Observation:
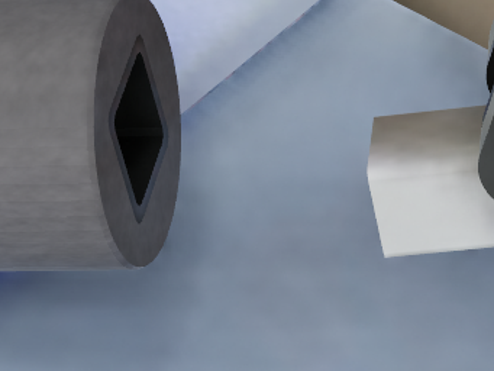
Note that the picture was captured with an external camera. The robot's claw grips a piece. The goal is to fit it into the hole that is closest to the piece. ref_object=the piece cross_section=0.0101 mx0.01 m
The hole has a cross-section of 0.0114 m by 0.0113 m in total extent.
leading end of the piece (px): (379,186)
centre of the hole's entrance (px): (139,129)
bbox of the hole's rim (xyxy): [112, 47, 164, 211]
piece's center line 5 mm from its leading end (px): (432,181)
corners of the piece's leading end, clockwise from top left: (374,112), (392,199), (385,261), (366,172)
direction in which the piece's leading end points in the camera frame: [-0.98, 0.11, 0.18]
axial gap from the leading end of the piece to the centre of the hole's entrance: 0.0252 m
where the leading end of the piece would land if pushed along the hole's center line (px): (123,191)
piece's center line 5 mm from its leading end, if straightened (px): (432,185)

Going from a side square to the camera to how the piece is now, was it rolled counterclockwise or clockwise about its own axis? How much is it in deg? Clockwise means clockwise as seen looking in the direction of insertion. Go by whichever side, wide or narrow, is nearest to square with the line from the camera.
34° counterclockwise

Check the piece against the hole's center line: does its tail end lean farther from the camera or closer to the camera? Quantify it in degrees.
5° farther

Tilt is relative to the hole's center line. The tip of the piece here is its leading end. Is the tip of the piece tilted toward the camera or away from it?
toward

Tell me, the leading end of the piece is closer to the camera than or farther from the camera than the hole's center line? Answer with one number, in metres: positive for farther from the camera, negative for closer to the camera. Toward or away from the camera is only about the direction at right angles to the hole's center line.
-0.0051

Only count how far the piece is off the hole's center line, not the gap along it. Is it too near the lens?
Yes

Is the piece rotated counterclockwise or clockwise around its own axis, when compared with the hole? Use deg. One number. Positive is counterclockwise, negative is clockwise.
-6

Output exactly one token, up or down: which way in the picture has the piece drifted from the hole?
down
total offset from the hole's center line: 0.0078 m
